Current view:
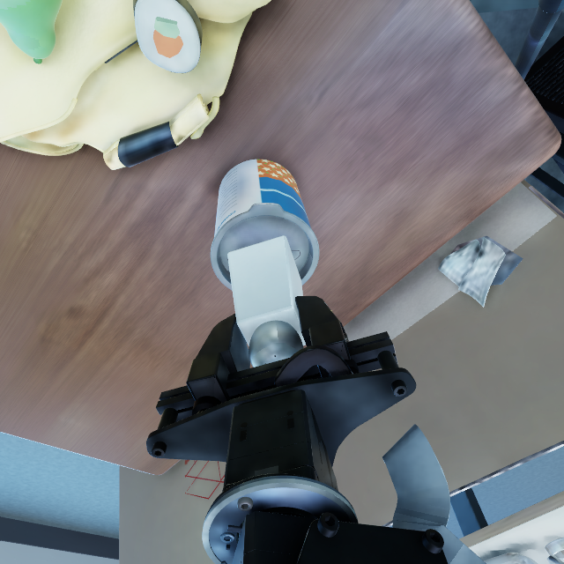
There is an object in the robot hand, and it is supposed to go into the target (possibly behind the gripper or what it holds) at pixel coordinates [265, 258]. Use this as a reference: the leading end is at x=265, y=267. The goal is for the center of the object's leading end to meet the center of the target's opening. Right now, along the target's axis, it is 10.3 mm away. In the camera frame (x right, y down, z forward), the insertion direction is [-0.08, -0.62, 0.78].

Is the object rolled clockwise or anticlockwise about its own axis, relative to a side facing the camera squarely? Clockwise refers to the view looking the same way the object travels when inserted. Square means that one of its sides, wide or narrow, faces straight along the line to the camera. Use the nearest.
anticlockwise

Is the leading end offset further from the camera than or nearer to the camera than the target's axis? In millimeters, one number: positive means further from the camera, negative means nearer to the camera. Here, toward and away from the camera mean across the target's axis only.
-0.6

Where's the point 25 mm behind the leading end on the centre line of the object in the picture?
x=269, y=294

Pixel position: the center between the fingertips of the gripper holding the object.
x=273, y=320

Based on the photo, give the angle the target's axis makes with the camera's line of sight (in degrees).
35

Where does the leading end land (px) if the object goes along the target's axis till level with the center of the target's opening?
x=264, y=257
